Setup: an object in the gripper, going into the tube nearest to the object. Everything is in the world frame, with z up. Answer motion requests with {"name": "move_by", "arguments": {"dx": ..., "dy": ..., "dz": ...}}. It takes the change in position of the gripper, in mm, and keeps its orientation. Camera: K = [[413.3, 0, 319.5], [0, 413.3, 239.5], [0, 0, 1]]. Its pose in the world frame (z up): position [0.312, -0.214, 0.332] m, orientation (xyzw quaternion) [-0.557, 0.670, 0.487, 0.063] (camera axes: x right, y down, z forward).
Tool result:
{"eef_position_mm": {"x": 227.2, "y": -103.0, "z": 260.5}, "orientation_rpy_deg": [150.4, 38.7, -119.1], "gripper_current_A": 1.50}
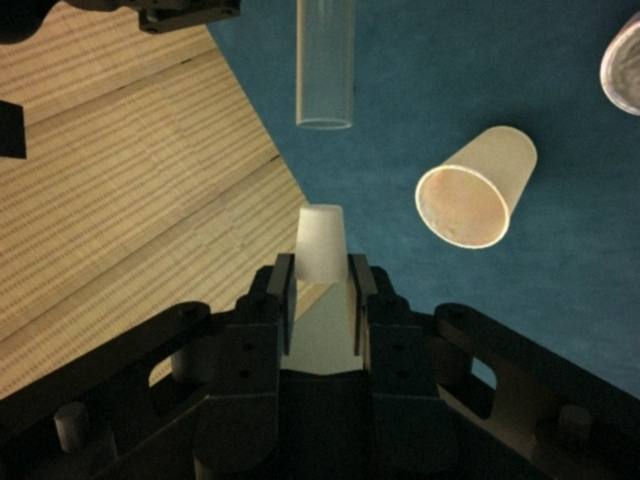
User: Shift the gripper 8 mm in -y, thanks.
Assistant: {"name": "move_by", "arguments": {"dx": 0.0, "dy": -8.0, "dz": 0.0}}
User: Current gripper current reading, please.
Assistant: 1.50 A
